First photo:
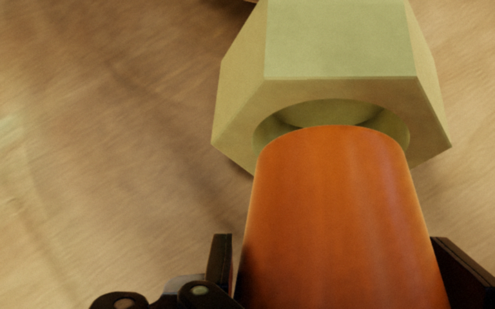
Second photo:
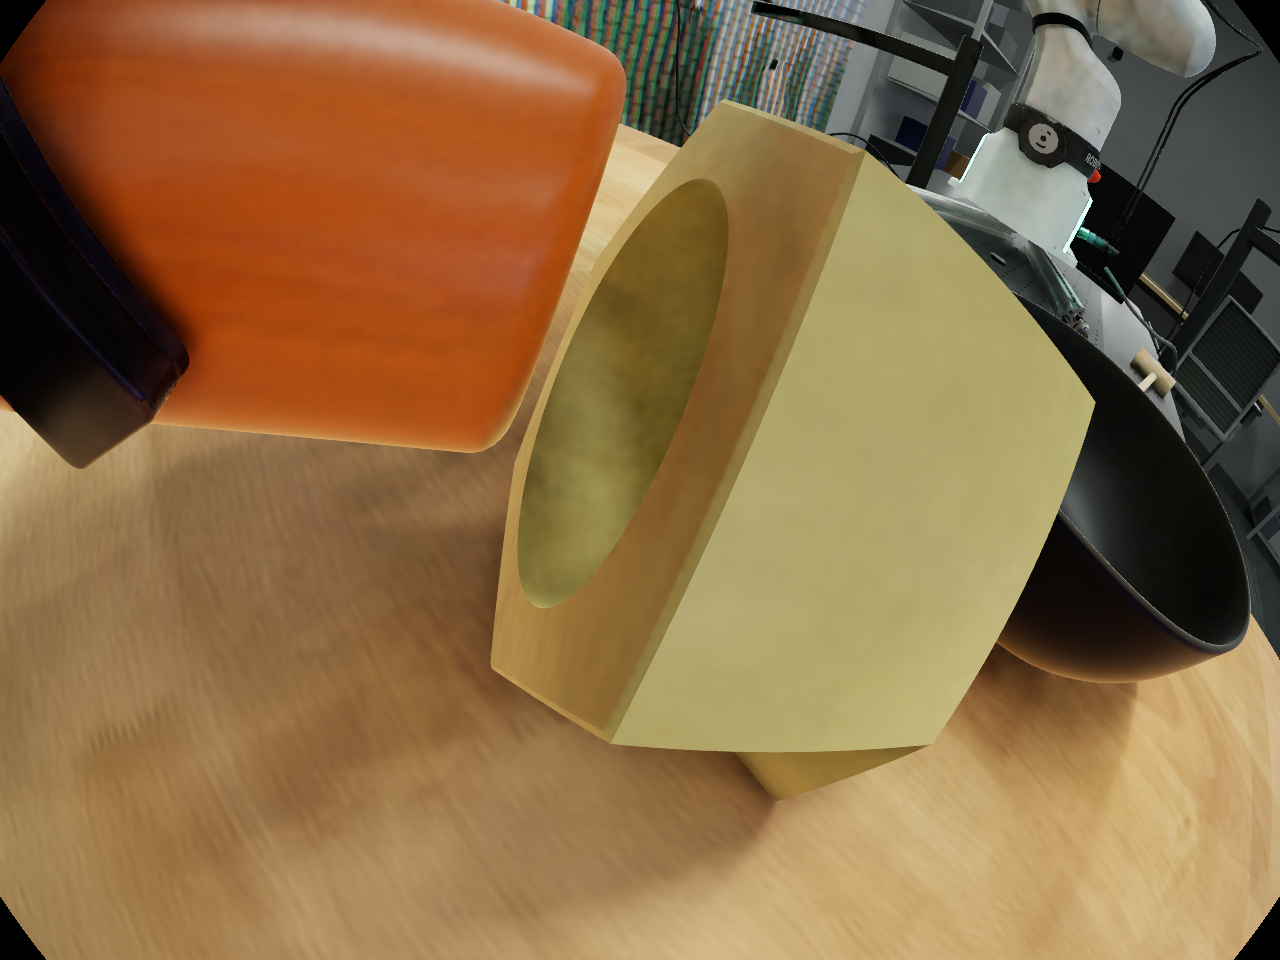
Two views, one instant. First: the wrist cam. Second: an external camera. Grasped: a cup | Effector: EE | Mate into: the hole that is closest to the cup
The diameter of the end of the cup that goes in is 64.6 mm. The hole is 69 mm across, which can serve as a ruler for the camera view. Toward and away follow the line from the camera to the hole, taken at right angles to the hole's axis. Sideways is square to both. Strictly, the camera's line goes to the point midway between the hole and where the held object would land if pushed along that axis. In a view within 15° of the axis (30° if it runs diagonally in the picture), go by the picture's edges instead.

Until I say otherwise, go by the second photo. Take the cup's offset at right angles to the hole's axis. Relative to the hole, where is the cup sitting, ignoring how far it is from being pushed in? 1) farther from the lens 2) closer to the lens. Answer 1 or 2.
2

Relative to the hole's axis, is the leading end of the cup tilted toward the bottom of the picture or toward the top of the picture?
up

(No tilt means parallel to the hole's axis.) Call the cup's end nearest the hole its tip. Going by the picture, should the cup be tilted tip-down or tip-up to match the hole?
tip-down

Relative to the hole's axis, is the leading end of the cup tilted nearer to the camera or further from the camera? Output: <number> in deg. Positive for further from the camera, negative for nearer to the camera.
-1

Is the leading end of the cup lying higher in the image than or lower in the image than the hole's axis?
higher

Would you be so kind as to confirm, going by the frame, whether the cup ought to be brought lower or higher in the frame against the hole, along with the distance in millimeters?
Lower, 15 mm
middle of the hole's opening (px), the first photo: (328, 146)
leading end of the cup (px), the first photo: (328, 155)
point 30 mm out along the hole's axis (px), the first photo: (330, 208)
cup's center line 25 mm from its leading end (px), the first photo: (331, 215)
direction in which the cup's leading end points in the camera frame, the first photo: [0.03, -0.90, 0.43]
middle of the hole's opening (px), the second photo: (595, 382)
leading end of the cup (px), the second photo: (555, 255)
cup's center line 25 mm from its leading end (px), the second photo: (381, 210)
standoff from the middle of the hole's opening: 14 mm
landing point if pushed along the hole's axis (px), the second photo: (643, 294)
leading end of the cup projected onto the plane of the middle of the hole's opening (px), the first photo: (327, 126)

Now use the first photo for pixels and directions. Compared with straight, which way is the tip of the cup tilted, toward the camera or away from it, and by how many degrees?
Toward the camera, 5°

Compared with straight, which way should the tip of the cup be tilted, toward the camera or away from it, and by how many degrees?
Away from the camera, 5°
